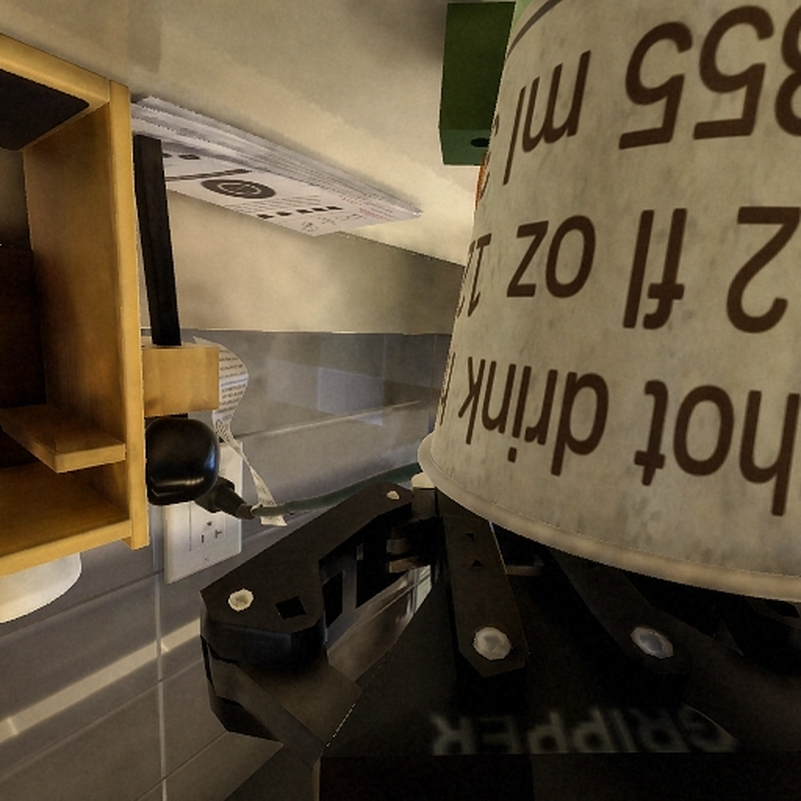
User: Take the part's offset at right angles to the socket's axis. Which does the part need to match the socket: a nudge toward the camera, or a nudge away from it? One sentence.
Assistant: It needs a nudge toward the camera.
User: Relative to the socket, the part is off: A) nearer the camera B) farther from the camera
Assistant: B
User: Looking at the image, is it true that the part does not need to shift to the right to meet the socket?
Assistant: Yes
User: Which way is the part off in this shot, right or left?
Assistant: It's off to the right.
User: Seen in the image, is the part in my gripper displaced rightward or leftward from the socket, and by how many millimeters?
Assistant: Rightward, 3 mm
